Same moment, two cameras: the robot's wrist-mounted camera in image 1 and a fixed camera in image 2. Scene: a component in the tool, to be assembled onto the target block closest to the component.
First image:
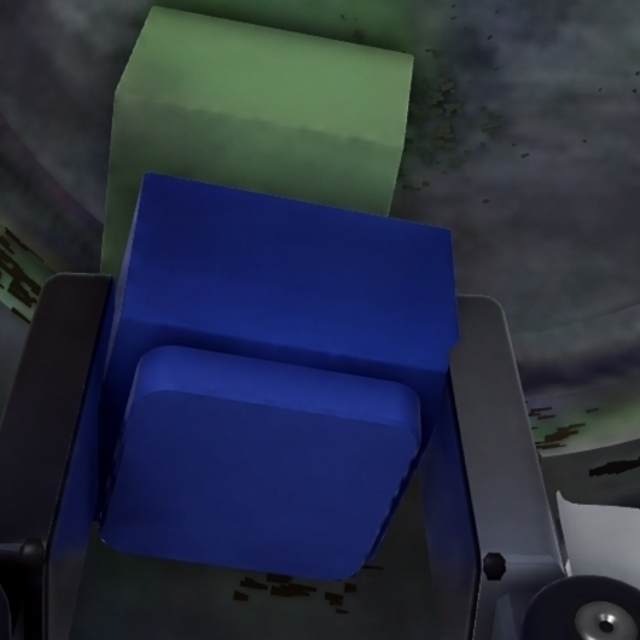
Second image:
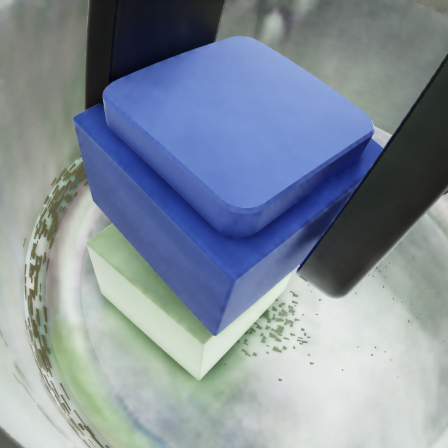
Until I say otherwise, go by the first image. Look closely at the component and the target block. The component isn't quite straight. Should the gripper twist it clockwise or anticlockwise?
anticlockwise

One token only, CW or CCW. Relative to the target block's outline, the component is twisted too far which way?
CW

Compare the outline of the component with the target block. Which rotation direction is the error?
Clockwise

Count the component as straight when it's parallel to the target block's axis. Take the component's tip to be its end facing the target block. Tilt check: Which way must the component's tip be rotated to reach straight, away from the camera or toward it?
The tip must be rotated 6° away from the camera.

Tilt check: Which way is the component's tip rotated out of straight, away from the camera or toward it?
The tip is rotated 6° toward the camera.

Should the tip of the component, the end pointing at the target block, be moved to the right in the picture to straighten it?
Yes

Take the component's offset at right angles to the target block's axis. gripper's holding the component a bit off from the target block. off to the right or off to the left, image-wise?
to the right

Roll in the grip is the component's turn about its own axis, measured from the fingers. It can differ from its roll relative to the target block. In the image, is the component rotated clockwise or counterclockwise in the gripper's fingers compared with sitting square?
clockwise

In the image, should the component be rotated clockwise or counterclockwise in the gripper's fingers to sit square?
counterclockwise
